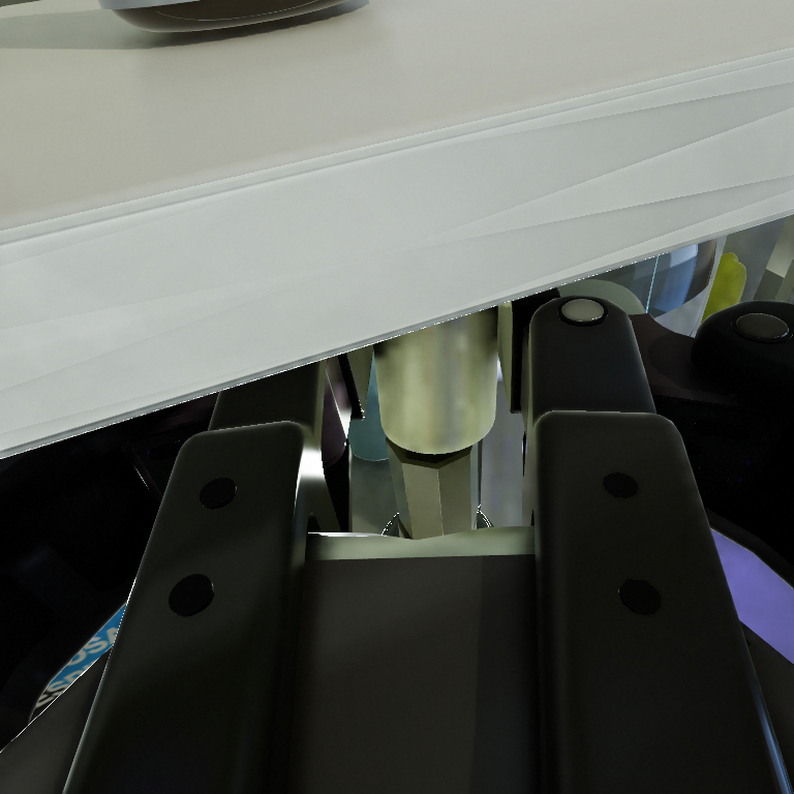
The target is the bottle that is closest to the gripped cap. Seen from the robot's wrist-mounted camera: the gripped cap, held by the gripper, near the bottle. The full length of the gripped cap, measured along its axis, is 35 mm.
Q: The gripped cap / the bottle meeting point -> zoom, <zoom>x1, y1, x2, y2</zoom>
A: <zoom>320, 340, 520, 540</zoom>
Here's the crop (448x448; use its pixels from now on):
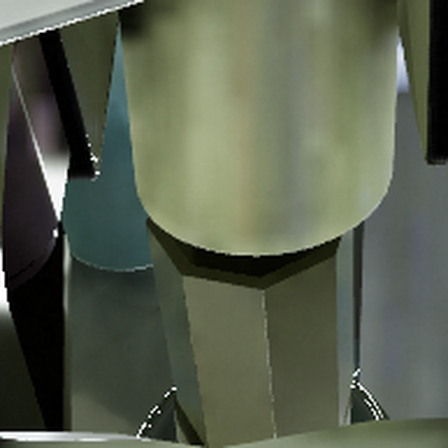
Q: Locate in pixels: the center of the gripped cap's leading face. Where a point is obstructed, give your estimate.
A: [264, 178]
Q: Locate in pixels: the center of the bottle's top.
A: [248, 209]
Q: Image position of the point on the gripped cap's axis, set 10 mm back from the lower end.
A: [258, 92]
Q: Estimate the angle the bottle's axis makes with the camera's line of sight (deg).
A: 43
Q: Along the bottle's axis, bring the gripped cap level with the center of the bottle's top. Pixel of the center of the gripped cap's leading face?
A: [266, 207]
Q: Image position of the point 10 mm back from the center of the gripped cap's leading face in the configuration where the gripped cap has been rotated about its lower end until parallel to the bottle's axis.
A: [258, 102]
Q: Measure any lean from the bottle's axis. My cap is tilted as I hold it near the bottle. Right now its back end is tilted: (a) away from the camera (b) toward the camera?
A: a
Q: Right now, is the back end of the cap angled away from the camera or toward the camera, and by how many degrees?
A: Away from the camera, 9 degrees
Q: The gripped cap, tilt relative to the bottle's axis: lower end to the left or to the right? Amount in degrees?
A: 1 deg left
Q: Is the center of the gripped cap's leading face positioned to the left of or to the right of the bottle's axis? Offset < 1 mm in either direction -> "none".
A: right
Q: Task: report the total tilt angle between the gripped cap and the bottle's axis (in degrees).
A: 9
